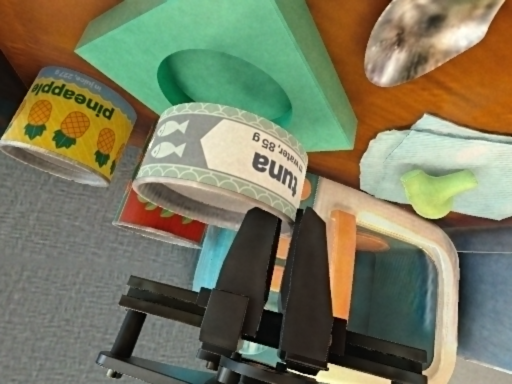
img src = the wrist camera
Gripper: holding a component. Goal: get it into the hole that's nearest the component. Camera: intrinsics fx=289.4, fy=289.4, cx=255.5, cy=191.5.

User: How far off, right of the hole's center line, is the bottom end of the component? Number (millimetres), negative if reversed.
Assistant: +10
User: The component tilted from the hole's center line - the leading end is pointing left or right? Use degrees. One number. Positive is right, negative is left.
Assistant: 0
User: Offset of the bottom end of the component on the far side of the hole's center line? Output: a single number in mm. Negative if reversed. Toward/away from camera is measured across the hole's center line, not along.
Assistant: -10
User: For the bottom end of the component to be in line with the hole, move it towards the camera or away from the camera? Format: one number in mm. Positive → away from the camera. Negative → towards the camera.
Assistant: +10
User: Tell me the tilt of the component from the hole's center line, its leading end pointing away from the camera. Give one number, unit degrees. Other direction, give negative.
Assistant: 0
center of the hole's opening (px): [225, 103]
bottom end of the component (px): [233, 148]
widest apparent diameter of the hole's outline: 143 px
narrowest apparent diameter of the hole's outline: 77 px
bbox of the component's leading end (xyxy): [160, 101, 307, 179]
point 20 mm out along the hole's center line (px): [213, 138]
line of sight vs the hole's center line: 58 degrees
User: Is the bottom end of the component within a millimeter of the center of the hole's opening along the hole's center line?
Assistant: no
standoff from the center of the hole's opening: 26 mm
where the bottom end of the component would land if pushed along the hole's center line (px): [248, 99]
